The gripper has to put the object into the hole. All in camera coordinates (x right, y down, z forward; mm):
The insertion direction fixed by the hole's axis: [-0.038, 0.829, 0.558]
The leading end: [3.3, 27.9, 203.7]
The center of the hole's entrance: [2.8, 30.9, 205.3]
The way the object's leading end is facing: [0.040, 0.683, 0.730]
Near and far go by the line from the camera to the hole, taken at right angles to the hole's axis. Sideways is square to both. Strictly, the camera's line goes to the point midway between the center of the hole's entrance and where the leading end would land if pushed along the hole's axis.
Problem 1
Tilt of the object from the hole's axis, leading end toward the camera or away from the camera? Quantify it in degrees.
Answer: away, 13°
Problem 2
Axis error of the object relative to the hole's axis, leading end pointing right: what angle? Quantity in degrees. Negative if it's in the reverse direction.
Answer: 4
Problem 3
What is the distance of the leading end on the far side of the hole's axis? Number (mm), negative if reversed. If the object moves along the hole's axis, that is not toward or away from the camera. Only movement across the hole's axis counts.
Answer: 0.4
